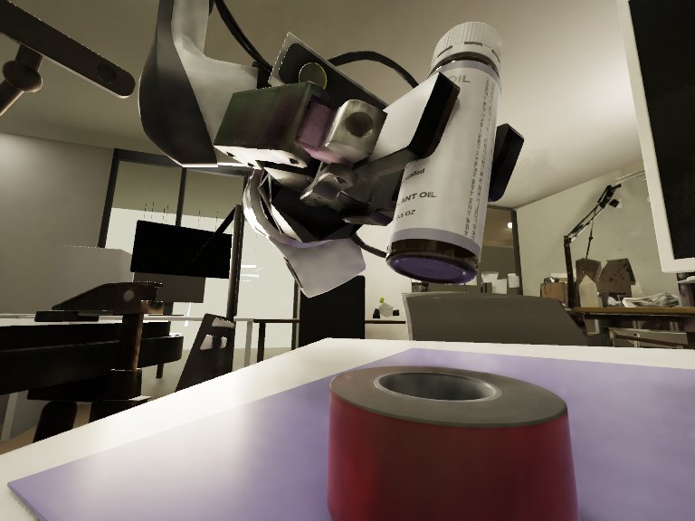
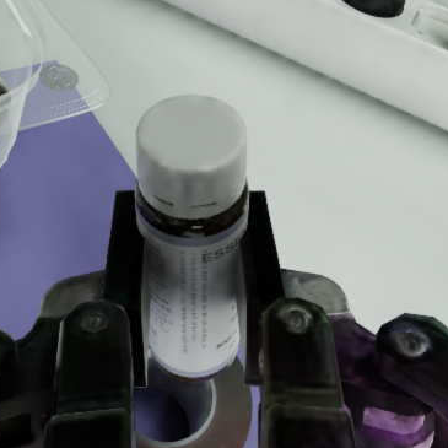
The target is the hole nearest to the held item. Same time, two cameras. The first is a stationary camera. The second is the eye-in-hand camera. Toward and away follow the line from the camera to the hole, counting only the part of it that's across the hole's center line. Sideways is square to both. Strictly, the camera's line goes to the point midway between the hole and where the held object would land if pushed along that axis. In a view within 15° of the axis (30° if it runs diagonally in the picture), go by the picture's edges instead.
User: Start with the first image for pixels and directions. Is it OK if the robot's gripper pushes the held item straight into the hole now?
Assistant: Not yet. Tilt the held item's tail end 11° left and 10° closer to the camera, pivoting on its lower end. Then push it straight in.
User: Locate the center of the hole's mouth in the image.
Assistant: [432, 384]
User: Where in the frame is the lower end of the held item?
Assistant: [428, 272]
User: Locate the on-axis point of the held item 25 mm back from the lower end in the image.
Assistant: [443, 188]
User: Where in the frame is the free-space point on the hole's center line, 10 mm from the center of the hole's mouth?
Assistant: [431, 342]
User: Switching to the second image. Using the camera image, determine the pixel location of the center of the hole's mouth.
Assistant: [166, 392]
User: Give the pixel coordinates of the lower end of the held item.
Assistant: [193, 341]
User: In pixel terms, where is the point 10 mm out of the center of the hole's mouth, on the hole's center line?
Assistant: [174, 375]
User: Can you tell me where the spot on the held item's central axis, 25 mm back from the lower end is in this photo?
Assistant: [193, 285]
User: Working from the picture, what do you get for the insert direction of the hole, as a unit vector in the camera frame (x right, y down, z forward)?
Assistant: [-0.25, 0.74, 0.62]
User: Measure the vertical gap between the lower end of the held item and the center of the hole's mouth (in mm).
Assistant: 27.7
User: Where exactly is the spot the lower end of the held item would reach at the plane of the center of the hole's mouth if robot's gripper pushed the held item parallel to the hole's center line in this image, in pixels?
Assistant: [169, 390]
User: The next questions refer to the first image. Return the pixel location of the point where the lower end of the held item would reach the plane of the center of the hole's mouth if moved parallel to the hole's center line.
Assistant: [432, 384]
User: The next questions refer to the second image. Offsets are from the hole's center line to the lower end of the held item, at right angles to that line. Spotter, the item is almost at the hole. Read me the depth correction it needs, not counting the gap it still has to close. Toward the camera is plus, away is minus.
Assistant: +0.8 mm
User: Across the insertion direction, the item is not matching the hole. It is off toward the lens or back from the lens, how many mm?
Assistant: Back from the lens, 0.8 mm.
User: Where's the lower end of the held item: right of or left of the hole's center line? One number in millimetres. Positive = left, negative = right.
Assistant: -0.4
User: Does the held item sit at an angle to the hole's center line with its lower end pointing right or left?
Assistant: Right
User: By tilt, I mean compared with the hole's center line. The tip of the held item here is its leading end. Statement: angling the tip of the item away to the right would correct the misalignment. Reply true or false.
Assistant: false
